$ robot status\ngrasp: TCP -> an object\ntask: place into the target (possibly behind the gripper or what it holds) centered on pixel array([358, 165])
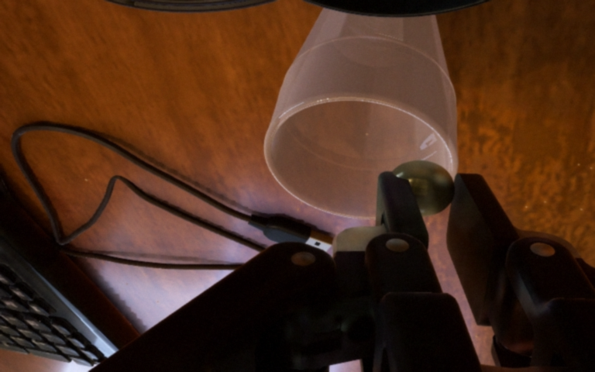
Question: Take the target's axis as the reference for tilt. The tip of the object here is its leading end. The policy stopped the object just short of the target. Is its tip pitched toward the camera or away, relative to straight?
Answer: Its tip is pitched away from the camera.
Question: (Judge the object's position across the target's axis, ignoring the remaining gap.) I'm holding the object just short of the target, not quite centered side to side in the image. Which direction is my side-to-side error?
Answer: Rightward.
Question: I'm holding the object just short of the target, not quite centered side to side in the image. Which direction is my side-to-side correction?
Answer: Leftward.
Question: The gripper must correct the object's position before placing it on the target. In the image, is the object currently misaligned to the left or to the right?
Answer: To the right
